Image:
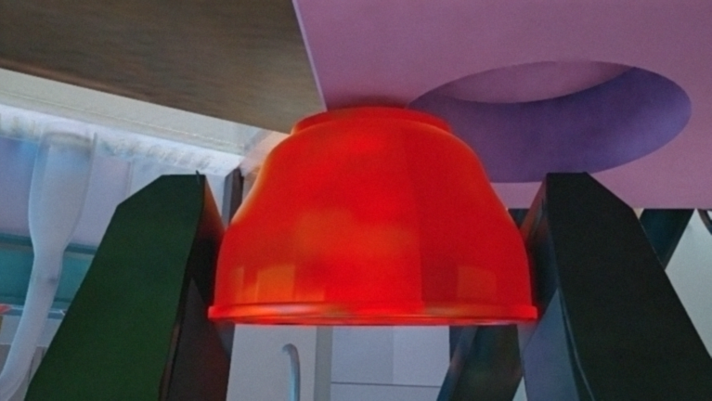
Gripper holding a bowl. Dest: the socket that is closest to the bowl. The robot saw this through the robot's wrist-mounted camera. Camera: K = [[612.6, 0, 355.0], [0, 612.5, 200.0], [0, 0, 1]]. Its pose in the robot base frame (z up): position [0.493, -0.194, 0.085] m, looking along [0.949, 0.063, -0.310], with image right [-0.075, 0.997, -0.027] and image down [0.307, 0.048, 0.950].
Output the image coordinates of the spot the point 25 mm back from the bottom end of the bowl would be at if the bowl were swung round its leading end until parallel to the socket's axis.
(367, 296)
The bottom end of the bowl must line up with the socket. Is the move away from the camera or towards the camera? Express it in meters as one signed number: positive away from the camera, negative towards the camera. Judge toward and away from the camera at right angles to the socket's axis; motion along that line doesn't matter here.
+0.0053
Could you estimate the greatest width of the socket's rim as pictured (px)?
302 px
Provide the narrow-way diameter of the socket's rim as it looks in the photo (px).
119 px
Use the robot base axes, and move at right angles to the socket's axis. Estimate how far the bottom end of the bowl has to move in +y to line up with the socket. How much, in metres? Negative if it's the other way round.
+0.0254
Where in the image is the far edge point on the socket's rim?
(518, 182)
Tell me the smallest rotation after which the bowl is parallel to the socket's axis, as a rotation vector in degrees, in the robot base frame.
[2, -5, 0]
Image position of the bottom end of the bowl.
(371, 136)
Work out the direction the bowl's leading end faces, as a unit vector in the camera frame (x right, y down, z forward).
[0.00, -0.98, 0.22]
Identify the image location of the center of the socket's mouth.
(531, 135)
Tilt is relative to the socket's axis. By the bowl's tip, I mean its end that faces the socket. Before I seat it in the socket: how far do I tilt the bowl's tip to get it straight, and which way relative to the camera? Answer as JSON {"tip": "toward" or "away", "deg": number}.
{"tip": "away", "deg": 6}
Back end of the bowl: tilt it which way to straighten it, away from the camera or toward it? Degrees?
Toward the camera, 6°
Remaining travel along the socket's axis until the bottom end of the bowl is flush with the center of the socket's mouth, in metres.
0.0014 m
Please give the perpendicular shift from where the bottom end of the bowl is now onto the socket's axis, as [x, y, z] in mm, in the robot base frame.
[-0.6, 25.4, 0.0]
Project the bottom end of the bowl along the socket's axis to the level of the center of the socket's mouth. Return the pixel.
(371, 127)
